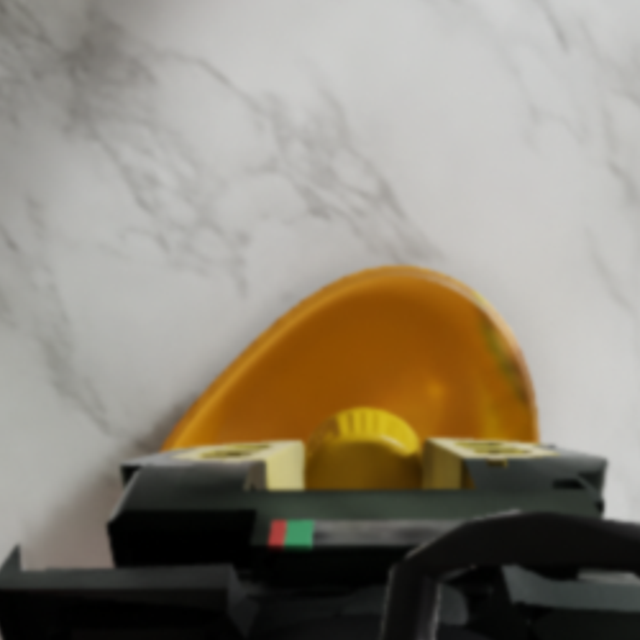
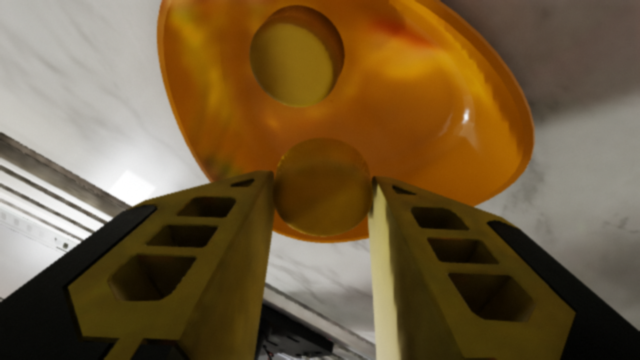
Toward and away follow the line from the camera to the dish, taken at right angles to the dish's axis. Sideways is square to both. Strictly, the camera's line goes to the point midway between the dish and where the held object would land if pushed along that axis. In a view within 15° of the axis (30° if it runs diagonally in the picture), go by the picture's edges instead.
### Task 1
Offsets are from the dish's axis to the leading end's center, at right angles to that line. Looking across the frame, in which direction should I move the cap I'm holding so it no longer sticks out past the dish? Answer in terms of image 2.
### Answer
To the left.

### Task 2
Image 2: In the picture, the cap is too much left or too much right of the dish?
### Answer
Too much right

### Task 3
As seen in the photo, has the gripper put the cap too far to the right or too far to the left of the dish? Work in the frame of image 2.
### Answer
It has put it too far to the right.

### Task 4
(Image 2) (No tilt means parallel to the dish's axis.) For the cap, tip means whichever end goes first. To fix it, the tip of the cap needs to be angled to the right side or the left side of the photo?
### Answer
It needs to be angled to the right side.

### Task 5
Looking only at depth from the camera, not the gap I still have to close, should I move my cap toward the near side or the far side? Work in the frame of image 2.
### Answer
Toward the near side.

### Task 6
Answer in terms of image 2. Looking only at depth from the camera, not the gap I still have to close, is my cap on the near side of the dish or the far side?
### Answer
It's on the far side.

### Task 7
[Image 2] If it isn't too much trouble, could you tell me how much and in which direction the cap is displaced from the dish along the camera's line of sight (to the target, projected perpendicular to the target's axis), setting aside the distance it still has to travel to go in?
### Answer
8.1 mm away from the camera

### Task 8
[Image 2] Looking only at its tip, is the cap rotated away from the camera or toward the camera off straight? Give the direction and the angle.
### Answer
Away from the camera, 13°

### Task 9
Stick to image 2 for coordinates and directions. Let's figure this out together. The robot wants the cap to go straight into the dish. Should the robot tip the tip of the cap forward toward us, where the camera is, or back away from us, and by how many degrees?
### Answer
Forward toward us, 13 degrees.

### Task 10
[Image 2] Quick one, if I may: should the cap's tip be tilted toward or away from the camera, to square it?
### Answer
Toward
